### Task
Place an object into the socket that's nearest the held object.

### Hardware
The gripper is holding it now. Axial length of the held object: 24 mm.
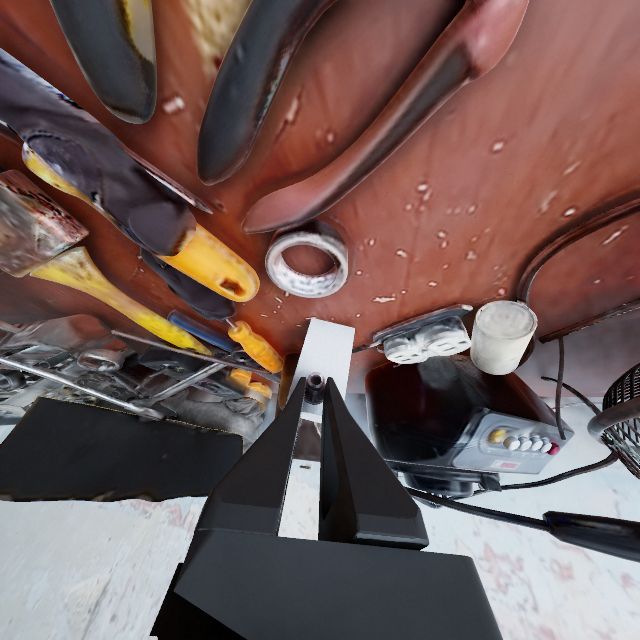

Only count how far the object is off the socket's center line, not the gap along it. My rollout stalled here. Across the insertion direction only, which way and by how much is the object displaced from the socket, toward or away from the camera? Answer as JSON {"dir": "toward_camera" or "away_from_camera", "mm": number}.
{"dir": "toward_camera", "mm": 1.8}

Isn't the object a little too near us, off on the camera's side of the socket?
Yes
